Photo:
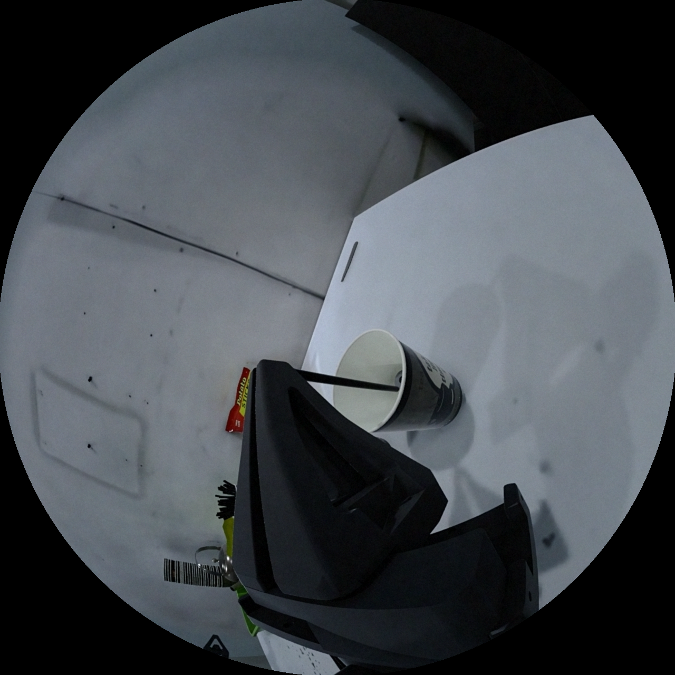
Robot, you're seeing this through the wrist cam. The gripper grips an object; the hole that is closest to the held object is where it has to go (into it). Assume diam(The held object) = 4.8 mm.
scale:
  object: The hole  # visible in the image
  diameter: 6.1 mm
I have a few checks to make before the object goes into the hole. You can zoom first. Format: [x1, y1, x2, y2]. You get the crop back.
[330, 360, 430, 460]
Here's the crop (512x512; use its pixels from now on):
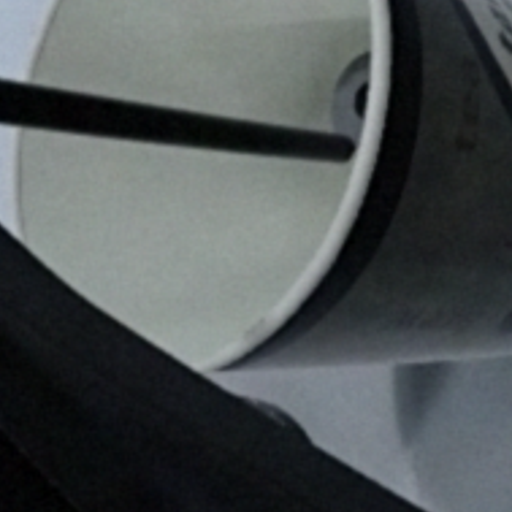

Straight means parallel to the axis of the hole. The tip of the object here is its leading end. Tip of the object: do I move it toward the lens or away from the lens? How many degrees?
Toward the lens, 20°

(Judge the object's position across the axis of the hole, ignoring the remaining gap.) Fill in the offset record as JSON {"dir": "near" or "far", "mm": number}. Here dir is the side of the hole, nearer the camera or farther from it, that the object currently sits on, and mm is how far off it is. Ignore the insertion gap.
{"dir": "near", "mm": 1.2}

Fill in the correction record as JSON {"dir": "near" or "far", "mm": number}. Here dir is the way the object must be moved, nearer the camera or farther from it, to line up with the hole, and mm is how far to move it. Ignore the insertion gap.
{"dir": "far", "mm": 1.2}
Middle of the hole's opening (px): [367, 100]
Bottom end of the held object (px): [341, 149]
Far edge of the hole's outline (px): [354, 96]
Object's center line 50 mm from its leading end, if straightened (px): [76, 78]
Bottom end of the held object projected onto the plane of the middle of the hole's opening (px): [357, 153]
